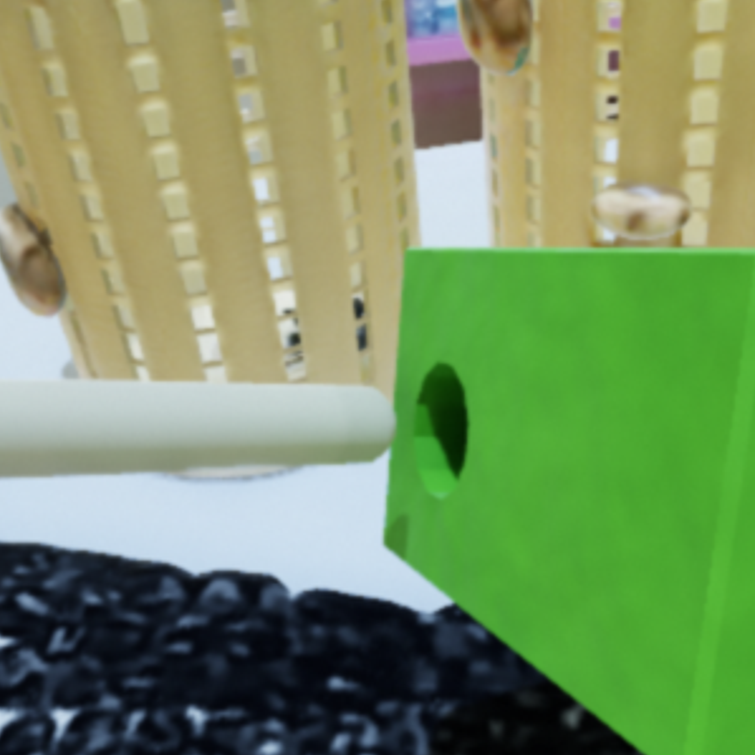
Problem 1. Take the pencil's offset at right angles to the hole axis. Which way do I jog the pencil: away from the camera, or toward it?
toward
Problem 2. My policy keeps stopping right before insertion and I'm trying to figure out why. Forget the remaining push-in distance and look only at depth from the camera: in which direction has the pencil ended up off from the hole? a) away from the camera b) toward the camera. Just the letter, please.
a
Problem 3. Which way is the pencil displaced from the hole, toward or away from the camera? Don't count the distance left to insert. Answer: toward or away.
away
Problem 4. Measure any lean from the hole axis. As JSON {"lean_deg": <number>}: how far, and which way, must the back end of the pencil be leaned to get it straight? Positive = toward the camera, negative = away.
{"lean_deg": -13}
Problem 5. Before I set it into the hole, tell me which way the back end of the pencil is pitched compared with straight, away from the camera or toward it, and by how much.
Toward the camera by 13°
